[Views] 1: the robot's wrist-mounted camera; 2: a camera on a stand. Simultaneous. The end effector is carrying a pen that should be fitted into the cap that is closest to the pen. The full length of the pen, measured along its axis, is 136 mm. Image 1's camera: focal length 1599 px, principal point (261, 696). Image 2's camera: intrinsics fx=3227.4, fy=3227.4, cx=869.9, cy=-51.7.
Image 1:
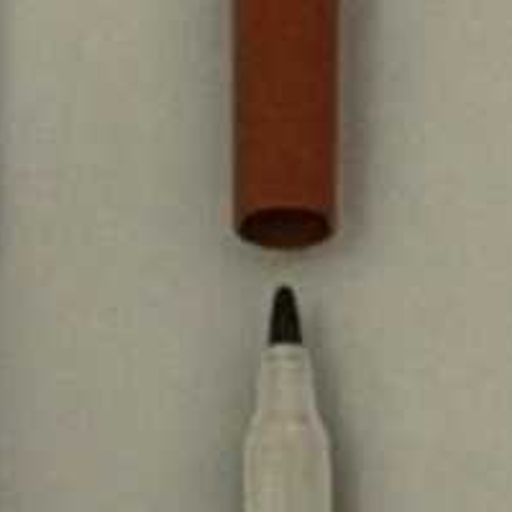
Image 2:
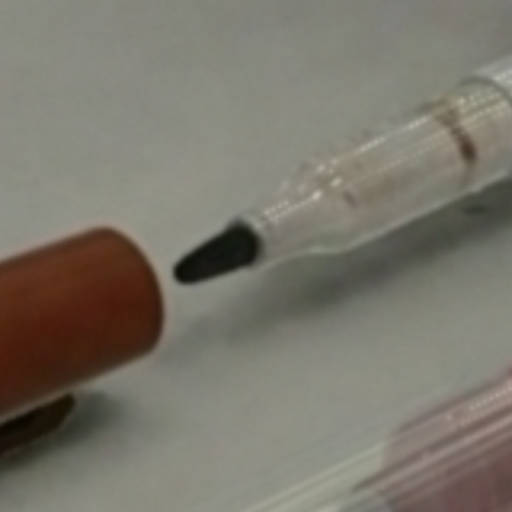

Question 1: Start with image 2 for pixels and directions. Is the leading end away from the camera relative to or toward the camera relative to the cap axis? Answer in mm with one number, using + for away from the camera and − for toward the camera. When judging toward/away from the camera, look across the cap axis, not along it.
0.2

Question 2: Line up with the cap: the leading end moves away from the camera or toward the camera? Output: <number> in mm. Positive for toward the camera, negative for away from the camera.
0.2

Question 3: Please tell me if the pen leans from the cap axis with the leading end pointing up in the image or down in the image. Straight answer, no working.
down

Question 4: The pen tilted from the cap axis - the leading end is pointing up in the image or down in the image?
down
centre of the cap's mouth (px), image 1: (285, 229)
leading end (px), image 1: (284, 285)
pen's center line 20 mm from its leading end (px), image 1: (287, 476)
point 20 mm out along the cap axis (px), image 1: (284, 422)
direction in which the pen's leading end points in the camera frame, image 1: [-0.01, -0.98, 0.19]
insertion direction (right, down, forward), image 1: [0.01, -0.99, 0.14]
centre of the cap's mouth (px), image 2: (119, 292)
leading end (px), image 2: (175, 276)
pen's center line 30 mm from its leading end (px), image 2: (436, 153)
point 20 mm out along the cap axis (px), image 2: (307, 218)
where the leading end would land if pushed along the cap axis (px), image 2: (120, 298)
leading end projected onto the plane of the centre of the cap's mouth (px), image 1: (284, 231)
